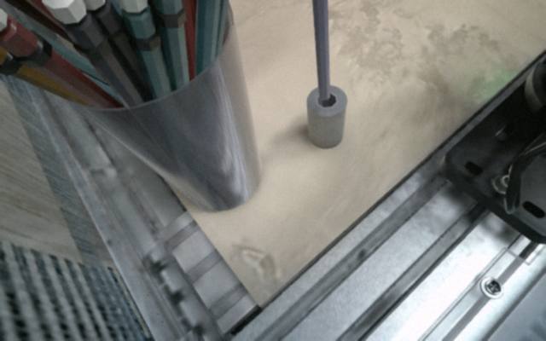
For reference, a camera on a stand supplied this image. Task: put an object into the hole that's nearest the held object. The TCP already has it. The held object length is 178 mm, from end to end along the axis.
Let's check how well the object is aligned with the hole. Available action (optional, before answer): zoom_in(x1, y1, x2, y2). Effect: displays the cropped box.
zoom_in(280, 40, 380, 140)
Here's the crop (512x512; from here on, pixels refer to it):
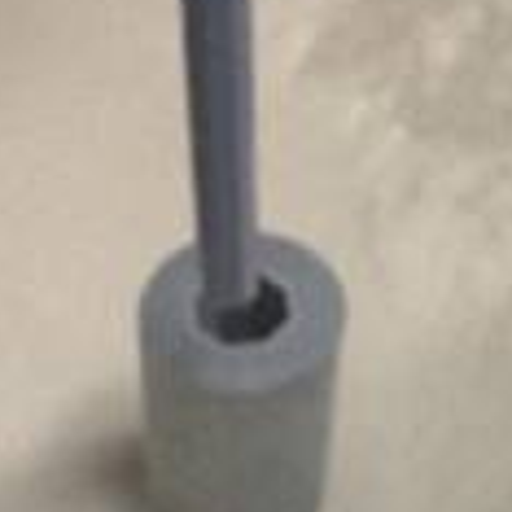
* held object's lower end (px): [228, 293]
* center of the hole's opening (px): [241, 308]
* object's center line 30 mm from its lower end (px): [219, 86]
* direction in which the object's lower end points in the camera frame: [0.17, 0.51, 0.84]
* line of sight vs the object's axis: 43.6 degrees
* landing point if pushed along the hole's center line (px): [227, 376]
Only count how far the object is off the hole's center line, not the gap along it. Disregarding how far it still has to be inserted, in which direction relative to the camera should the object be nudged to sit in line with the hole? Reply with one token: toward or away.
away
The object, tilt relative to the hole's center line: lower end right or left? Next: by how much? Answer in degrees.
right, 2.6 degrees
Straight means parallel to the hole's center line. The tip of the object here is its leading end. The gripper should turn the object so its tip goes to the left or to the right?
So the tip goes to the left.
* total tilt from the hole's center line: 3.7 degrees
